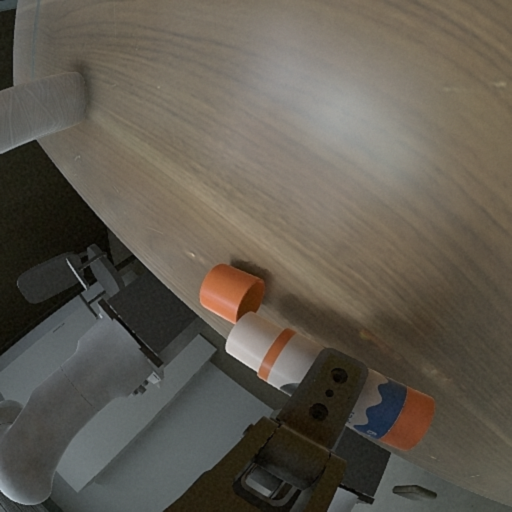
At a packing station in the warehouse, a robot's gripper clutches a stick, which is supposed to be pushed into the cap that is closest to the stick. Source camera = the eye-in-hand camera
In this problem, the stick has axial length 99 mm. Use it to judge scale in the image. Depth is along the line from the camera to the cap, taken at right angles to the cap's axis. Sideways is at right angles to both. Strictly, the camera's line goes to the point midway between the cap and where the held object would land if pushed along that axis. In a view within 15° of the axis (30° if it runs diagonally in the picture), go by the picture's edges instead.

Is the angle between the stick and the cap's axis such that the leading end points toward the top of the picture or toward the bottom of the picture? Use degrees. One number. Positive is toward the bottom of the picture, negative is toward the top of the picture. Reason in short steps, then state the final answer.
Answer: Leading end at x=240, y=332
50 mm back along its center line: x=328, y=382
If it were straight, that would be at x=331, y=376
The difference has a component of 6.3 px toward the bottom of the picture
At about 2.15 px/mm, that's 6.3 / 2.15 = 2.9 mm
Its back end leans asin(2.9 / 50) = 3° that way, so its leading end points toward the top of the picture
=> -3
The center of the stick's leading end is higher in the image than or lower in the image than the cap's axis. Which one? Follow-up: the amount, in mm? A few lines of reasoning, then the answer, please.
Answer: Leading end at x=240, y=332, cap at x=251, y=303
Gap along the axis ≈ 3.4 mm
Pushed straight in, it lands at x=235, y=329
Its miss has a component of 30.7 px toward the bottom of the picture
Scale that way ≈ 1.91 px/mm
Offset = 30.7 / 1.91 = 16.1 mm
=> lower, 16.1 mm
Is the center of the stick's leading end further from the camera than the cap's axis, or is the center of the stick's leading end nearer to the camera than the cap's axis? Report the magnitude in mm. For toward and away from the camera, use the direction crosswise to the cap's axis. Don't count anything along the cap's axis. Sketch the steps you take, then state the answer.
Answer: Leading end at x=240, y=332, cap at x=251, y=303
Gap along the axis ≈ 3.4 mm
Pushed straight in, it lands at x=235, y=329
Its miss has a component of 2.2 px nearer to the camera
Scale that way ≈ 0.71 px/mm
Offset = 2.2 / 0.71 = 3.1 mm
=> nearer, 3.1 mm
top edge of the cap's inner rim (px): x=262, y=282
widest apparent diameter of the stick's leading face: 48 px
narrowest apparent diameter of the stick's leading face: 17 px
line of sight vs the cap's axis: 69 degrees
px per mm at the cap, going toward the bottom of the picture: 1.9
